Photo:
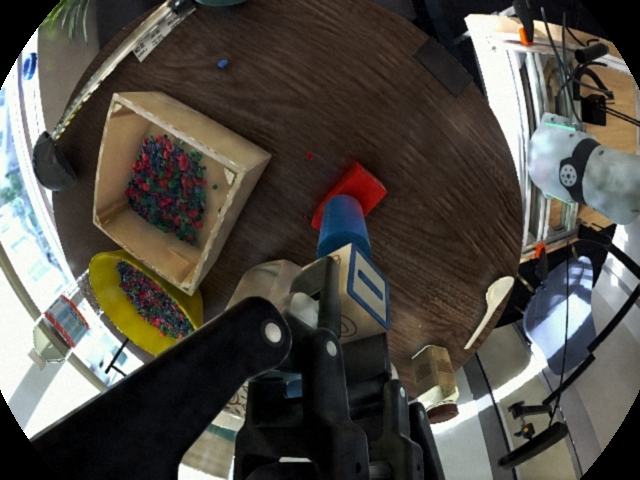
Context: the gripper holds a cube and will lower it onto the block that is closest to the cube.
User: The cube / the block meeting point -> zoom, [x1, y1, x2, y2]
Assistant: [310, 200, 460, 350]
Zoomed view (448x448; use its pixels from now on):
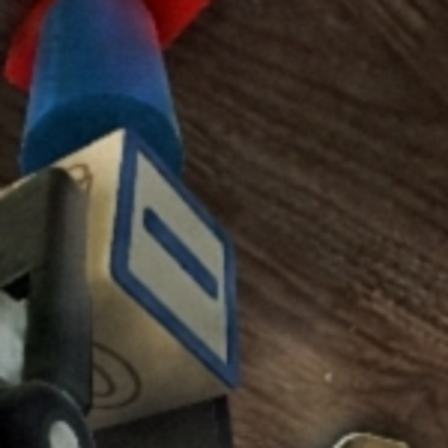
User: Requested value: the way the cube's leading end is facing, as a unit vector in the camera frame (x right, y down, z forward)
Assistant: [0.17, -0.60, 0.78]
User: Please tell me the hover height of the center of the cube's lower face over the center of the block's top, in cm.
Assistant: 1.5
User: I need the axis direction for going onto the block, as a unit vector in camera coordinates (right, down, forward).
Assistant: [0.07, -0.48, 0.87]
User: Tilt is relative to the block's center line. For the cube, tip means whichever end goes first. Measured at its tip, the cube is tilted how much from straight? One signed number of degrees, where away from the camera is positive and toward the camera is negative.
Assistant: -8°
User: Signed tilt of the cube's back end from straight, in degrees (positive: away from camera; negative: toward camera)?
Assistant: +8°
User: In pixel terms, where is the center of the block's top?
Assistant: (102, 167)
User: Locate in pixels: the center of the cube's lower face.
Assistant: (104, 221)
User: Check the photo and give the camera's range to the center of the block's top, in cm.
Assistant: 13.0 cm
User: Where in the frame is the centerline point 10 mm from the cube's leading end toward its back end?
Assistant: (97, 268)
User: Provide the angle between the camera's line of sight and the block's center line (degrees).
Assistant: 33
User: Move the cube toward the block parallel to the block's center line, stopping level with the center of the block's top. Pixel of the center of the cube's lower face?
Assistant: (103, 170)
